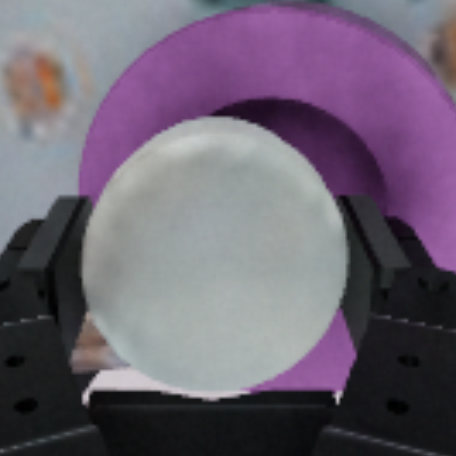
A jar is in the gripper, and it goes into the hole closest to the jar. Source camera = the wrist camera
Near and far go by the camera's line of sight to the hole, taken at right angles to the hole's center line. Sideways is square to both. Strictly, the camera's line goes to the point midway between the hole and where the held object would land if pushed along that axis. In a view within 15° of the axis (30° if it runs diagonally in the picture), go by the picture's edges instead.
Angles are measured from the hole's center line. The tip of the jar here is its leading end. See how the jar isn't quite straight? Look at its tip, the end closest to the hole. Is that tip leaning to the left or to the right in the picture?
Left
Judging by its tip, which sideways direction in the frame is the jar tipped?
Left
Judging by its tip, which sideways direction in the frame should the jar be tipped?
Right
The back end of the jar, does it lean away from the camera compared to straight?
No
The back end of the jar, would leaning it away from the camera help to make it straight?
Yes
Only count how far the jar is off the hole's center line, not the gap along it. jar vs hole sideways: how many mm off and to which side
11.0 mm, left
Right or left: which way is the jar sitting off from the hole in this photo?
left
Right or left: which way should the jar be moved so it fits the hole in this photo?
right
